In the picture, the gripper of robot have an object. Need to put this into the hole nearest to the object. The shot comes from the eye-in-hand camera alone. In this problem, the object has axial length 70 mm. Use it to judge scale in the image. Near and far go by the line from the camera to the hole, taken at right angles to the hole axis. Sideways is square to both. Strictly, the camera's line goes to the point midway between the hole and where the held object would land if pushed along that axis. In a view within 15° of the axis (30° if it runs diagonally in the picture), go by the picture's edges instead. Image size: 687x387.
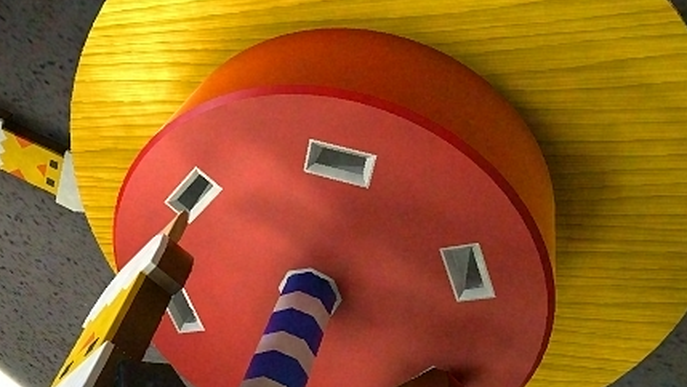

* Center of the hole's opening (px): [192, 195]
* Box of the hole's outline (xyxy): [169, 172, 216, 218]
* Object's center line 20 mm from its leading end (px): [147, 275]
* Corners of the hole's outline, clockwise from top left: [196, 172], [216, 188], [188, 218], [169, 202]
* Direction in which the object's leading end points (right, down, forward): [0.30, -0.56, 0.77]
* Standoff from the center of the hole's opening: 11 mm
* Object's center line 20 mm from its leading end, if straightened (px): [140, 271]
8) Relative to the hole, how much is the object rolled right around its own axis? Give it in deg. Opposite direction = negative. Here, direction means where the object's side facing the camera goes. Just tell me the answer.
2
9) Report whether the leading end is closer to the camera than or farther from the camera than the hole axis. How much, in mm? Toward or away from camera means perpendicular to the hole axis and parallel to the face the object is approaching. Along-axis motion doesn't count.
0 mm
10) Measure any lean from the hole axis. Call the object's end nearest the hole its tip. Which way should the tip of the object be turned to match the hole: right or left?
Right
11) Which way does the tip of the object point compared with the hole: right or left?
Left
